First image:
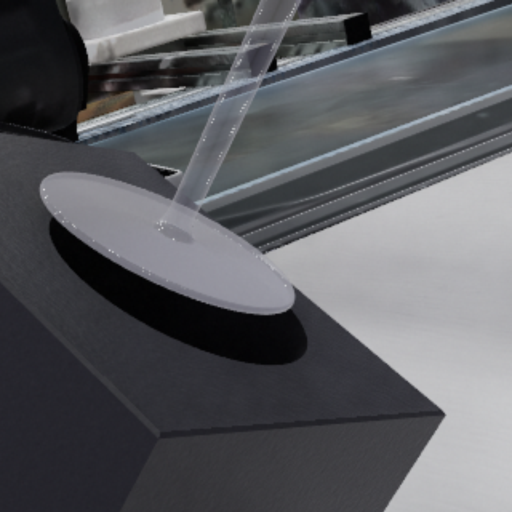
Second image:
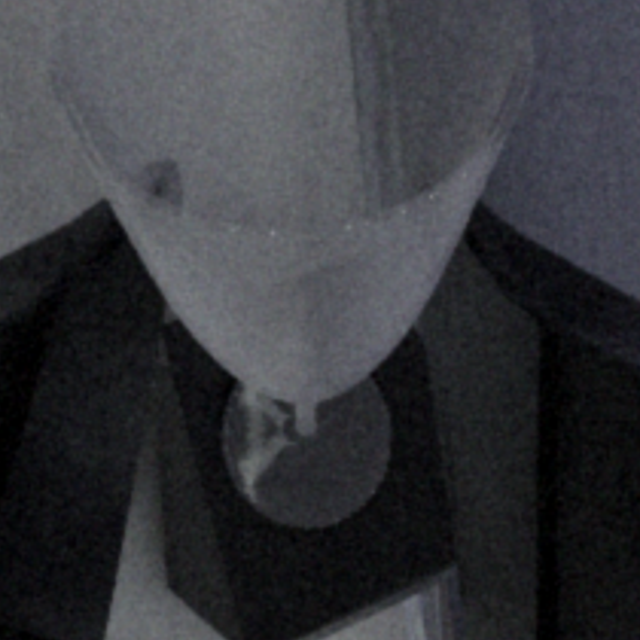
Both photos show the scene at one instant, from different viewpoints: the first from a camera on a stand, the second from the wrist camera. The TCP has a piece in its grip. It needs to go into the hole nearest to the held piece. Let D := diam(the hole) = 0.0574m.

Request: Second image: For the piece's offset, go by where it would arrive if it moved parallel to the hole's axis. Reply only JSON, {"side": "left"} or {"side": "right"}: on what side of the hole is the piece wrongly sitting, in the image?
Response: {"side": "right"}
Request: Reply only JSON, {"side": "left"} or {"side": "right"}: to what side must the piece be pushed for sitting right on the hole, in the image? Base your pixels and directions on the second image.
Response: {"side": "left"}
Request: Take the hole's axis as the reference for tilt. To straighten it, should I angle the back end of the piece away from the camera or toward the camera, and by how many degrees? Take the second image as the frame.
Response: Away from the camera, 3 degrees
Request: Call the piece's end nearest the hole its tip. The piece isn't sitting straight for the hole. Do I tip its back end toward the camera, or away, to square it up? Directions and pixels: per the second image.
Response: Away
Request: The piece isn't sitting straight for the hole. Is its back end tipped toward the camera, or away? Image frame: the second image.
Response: Toward
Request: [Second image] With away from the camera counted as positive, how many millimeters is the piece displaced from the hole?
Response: -9.0 mm
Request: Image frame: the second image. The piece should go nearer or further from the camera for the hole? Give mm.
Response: Further, 9.0 mm.
